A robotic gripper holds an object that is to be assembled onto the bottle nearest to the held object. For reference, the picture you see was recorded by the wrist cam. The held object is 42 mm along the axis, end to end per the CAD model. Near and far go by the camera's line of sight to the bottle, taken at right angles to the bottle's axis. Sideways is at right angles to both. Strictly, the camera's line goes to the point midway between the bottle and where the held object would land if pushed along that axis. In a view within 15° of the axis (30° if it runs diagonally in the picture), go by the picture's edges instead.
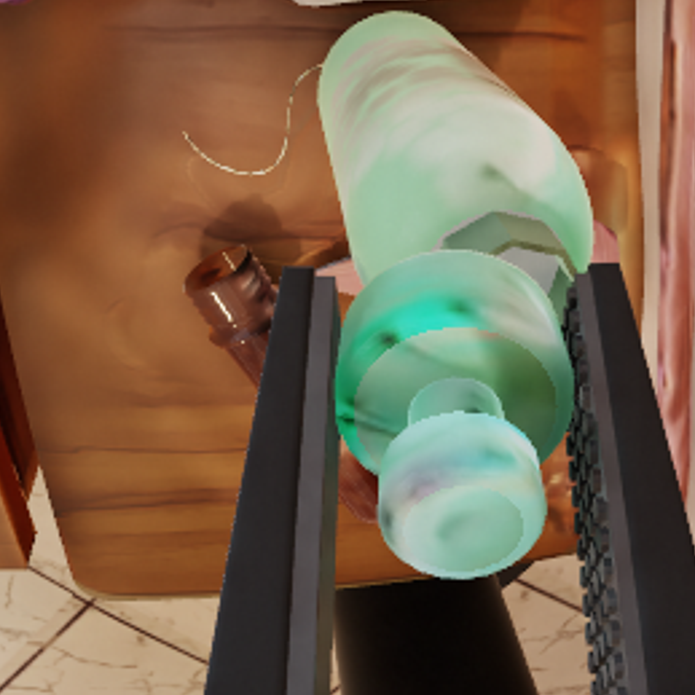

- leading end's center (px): x=450, y=346
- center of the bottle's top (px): x=516, y=307
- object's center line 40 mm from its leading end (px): x=462, y=518
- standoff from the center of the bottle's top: 26.3 mm
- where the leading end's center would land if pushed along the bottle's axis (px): x=422, y=274
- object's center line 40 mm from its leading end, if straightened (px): x=516, y=510
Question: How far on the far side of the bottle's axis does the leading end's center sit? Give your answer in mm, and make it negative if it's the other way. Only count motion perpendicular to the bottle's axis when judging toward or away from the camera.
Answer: -14.7
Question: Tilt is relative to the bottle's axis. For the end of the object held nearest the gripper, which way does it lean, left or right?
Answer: left
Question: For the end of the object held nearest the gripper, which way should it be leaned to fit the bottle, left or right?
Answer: right
